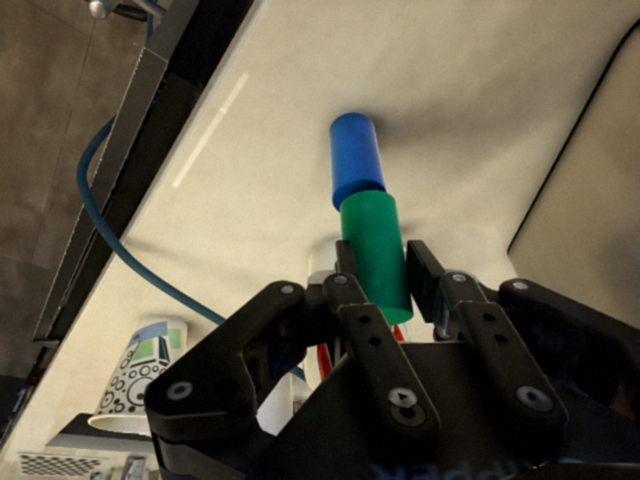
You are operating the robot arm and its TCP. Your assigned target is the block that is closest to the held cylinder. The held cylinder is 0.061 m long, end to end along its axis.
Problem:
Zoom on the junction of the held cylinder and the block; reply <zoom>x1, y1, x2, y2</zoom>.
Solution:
<zoom>290, 160, 470, 340</zoom>
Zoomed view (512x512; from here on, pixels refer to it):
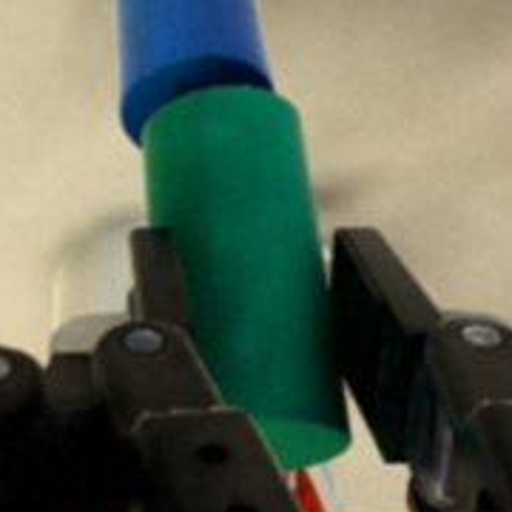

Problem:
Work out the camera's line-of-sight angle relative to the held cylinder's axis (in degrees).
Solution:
57°

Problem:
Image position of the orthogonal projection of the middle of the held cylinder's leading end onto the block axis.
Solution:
(200, 133)

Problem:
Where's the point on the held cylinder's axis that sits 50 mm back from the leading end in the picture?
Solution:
(249, 387)

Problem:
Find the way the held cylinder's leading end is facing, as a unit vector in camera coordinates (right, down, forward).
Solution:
[-0.03, -0.88, 0.48]

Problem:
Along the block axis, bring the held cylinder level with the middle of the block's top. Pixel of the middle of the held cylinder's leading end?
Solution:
(218, 111)

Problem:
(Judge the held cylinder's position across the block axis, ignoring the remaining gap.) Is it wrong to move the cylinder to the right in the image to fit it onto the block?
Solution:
Yes

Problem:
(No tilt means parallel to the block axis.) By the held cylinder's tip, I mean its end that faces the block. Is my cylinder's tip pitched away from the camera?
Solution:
No.

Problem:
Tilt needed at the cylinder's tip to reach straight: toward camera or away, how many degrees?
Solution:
Away, 10°

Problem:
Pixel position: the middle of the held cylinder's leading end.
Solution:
(220, 131)

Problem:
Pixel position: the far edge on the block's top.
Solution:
(205, 164)
